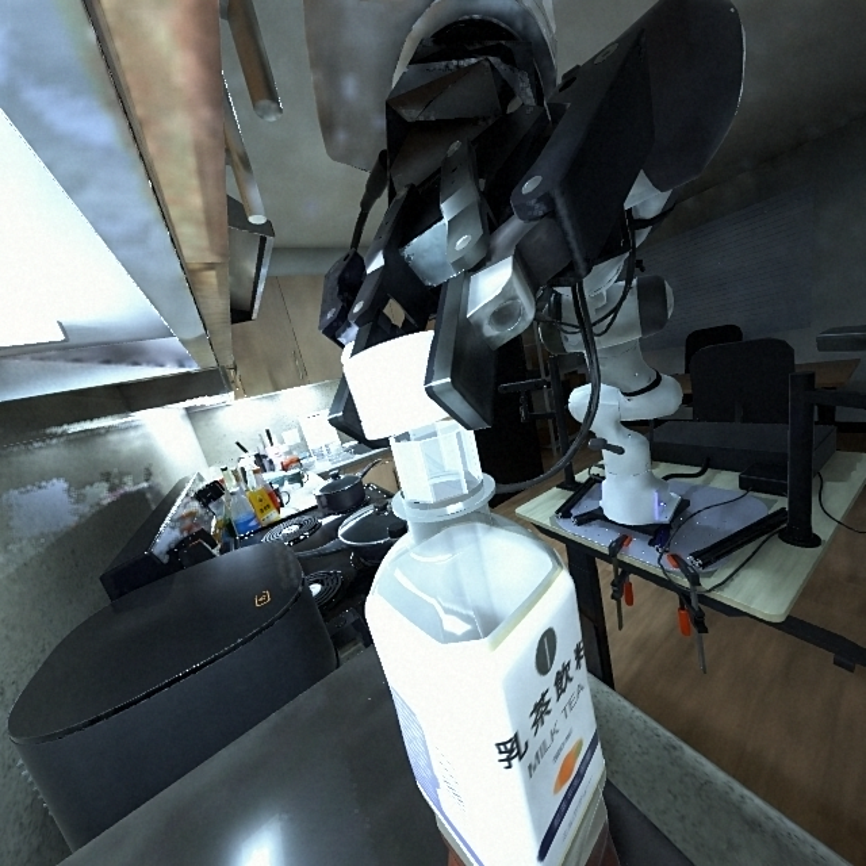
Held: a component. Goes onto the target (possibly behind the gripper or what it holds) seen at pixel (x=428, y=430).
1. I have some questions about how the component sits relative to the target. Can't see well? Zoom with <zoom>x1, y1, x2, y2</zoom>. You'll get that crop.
<zoom>350, 290, 550, 490</zoom>
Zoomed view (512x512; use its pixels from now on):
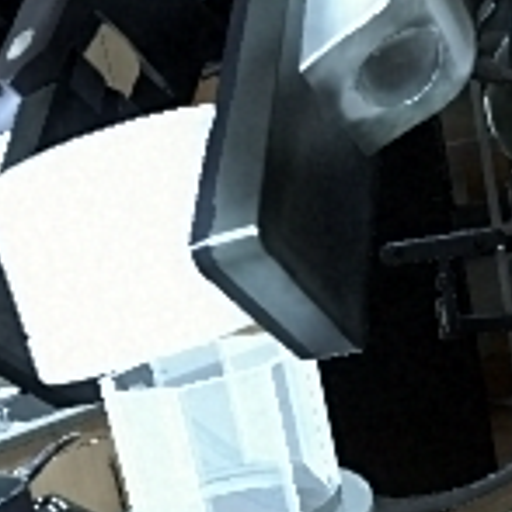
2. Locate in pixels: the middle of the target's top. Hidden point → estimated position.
(201, 360)
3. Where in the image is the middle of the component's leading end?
(178, 335)
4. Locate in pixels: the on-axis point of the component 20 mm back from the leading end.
(121, 163)
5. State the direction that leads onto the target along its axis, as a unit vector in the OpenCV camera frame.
[0.22, 0.95, 0.20]
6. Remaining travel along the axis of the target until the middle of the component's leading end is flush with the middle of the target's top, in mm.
4.2 mm
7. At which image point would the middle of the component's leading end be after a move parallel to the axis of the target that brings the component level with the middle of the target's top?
(187, 371)
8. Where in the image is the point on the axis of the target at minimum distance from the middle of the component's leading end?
(193, 326)
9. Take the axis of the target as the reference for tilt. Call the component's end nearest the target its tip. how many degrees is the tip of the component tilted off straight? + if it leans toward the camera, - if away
+3°
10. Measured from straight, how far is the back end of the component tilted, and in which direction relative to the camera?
3°, away from the camera
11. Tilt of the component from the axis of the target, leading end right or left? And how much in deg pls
right, 5 degrees
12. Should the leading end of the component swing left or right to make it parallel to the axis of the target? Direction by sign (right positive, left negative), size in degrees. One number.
-5
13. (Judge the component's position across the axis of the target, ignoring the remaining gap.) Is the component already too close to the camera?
Yes
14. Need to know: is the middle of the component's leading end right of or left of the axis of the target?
left
